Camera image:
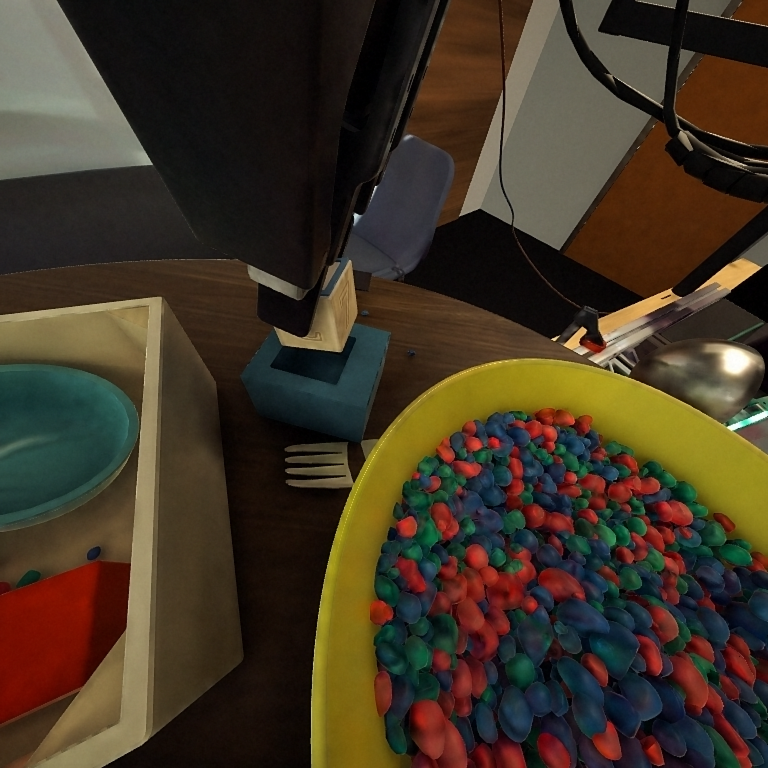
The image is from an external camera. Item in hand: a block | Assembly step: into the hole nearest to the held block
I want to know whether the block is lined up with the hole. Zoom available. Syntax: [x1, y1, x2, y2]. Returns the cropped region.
[200, 240, 370, 410]
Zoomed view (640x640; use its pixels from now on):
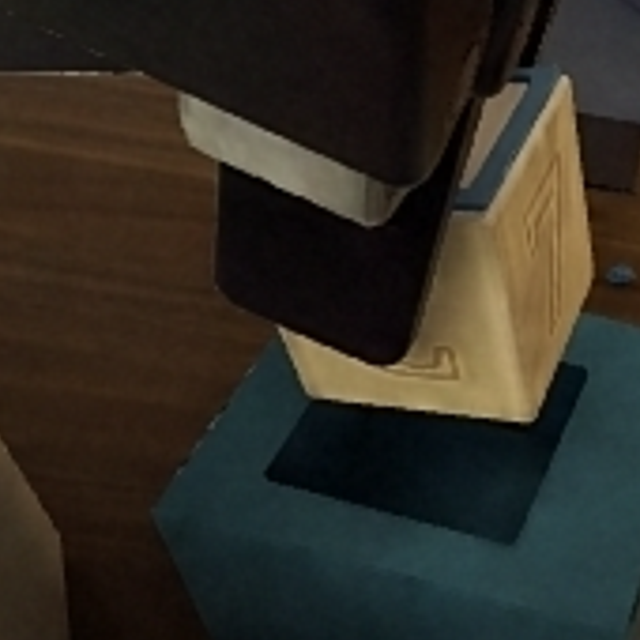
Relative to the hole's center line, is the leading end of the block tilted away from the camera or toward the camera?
toward
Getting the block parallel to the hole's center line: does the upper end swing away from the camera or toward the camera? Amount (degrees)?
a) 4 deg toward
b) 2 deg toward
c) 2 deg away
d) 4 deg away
a
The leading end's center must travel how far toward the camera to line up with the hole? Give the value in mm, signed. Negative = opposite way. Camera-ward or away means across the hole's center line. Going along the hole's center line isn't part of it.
+6
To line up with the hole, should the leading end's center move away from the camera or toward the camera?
toward
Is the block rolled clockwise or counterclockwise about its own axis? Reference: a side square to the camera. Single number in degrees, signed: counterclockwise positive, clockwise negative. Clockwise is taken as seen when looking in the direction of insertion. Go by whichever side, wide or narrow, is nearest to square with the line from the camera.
-28
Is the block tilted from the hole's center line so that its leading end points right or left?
right
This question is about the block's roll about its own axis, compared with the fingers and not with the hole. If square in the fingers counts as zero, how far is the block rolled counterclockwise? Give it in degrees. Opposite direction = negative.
0
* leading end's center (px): (458, 335)
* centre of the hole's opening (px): (437, 420)
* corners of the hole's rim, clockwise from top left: (368, 310), (590, 369), (516, 547), (260, 478)
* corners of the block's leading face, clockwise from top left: (392, 256), (596, 276), (536, 427), (306, 400)
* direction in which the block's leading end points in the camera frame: [0.02, 0.62, 0.78]
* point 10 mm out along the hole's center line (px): (432, 367)
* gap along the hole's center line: 9 mm
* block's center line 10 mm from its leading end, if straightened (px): (454, 276)
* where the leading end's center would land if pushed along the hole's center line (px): (461, 385)
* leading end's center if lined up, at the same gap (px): (432, 370)
